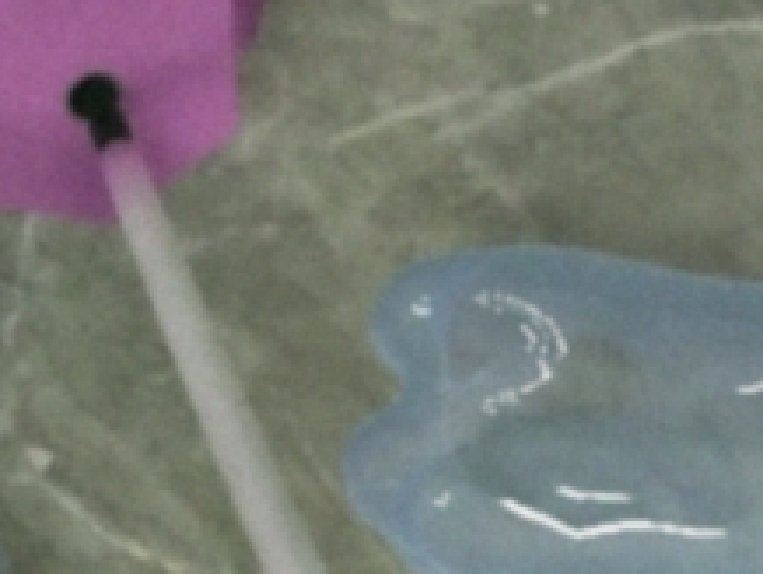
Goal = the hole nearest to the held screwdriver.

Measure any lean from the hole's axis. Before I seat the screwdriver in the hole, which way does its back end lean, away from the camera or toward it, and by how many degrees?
Away from the camera, by 5 degrees.

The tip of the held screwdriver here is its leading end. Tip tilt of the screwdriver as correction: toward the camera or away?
As correction, the tip should be tilted 5° away from the camera.

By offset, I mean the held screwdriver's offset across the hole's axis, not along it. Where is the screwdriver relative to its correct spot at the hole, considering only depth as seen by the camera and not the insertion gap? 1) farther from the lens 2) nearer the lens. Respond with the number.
1
